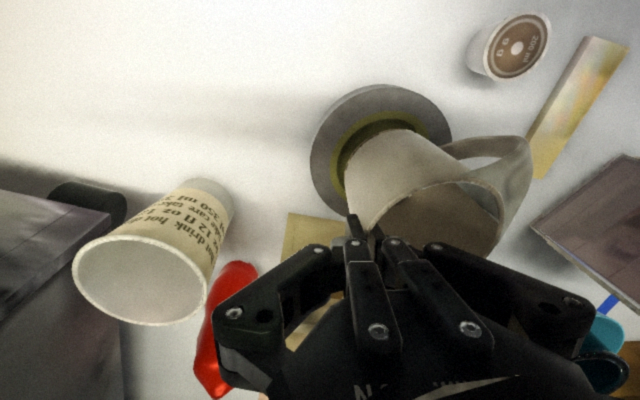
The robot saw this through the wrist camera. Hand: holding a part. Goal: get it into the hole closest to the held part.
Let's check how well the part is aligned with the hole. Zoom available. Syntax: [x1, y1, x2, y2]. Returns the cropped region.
[280, 90, 480, 290]
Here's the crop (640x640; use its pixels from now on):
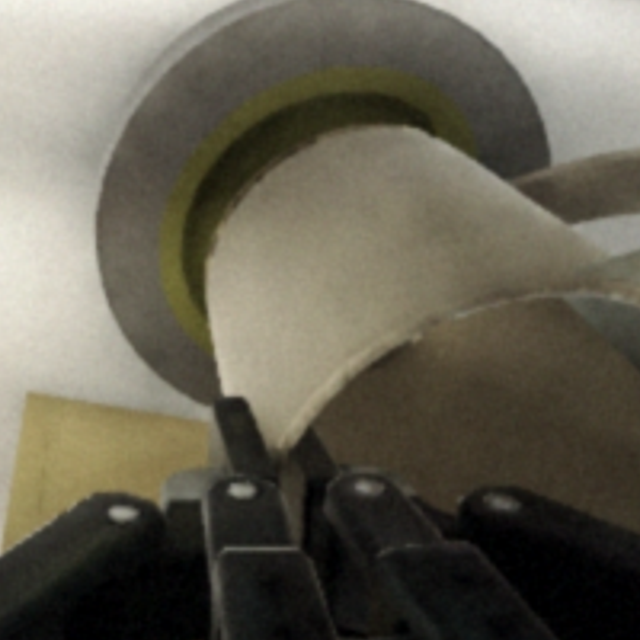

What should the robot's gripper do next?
Move the part 4.3 mm left and 4.6 mm up in the image. Then guide it straight in.
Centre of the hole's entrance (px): [322, 237]
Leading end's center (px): [343, 263]
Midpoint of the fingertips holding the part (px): [249, 441]
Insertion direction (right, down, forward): [-0.03, -0.49, 0.87]
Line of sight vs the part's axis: 30 degrees
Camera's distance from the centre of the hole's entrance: 25.7 cm
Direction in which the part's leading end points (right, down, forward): [-0.04, -0.51, 0.86]
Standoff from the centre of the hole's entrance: 9.2 mm
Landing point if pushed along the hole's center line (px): [335, 251]
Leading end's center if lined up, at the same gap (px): [330, 249]
